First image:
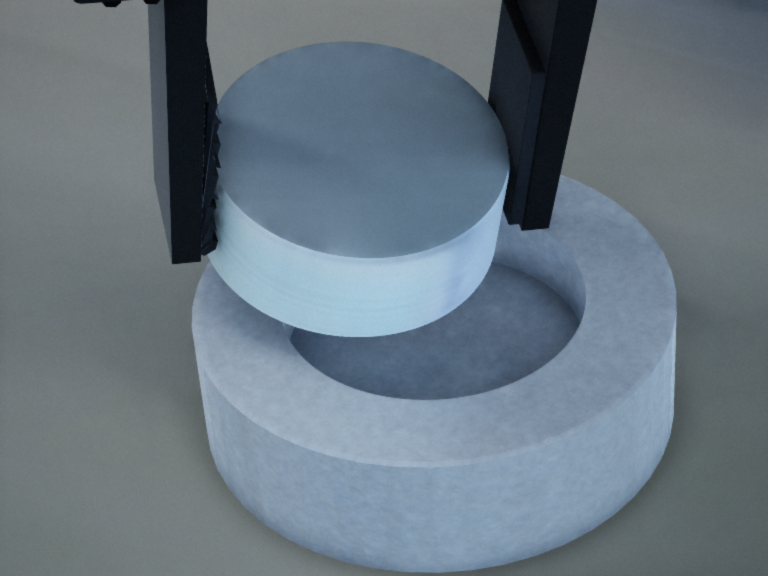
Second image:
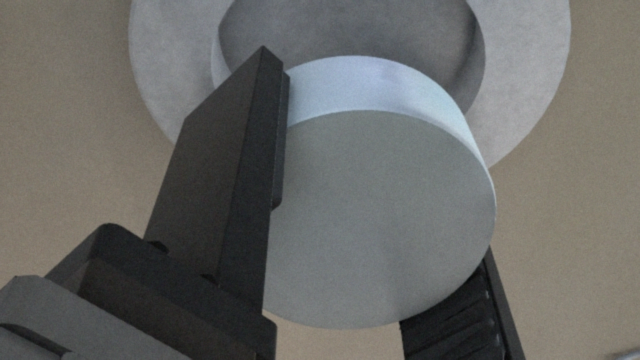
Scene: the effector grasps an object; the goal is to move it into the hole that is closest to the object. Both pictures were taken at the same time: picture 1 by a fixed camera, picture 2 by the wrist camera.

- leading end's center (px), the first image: [348, 223]
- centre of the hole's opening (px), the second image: [347, 76]
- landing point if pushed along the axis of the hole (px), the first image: [352, 268]
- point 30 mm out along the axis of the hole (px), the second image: [349, 159]
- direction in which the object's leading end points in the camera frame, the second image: [-0.05, -0.58, 0.81]

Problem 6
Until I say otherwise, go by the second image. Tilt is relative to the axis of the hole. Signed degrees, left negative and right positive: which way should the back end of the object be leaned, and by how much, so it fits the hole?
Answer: -4°

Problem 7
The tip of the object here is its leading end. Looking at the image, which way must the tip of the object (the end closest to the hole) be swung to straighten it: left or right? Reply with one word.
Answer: right

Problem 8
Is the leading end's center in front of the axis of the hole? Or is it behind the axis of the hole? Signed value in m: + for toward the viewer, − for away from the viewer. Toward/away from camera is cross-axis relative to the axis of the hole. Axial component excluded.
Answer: -0.0222

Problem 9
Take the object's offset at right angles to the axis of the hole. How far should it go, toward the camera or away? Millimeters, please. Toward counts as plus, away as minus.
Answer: +22.2 mm
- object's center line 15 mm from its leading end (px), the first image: [353, 179]

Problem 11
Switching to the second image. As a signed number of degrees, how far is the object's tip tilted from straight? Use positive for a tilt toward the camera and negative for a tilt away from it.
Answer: -12°
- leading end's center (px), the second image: [345, 172]
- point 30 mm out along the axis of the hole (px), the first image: [426, 194]

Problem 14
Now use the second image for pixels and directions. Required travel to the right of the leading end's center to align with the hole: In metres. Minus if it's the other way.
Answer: +0.0010

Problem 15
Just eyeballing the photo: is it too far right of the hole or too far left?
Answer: It's too far left.
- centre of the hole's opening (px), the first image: [432, 297]
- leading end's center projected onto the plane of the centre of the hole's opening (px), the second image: [345, 137]
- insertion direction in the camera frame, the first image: [0.06, 0.77, 0.63]

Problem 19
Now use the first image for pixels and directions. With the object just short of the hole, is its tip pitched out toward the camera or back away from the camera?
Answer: Back away from the camera

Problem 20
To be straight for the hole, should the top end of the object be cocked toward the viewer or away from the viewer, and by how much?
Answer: Away from the viewer, 10°
